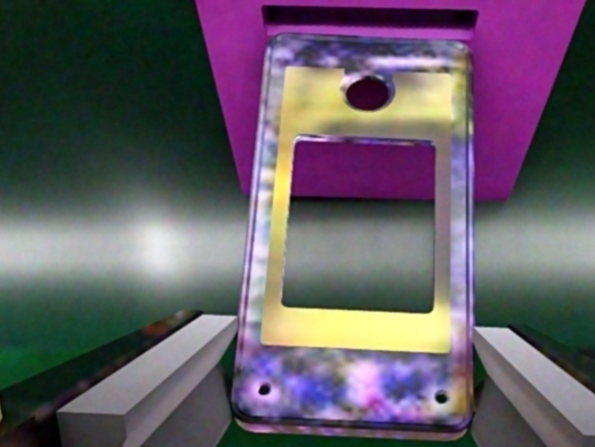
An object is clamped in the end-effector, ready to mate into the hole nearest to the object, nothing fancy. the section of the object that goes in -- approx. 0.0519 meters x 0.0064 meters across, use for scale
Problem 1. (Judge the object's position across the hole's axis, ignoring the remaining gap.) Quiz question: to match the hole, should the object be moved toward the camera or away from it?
Toward it
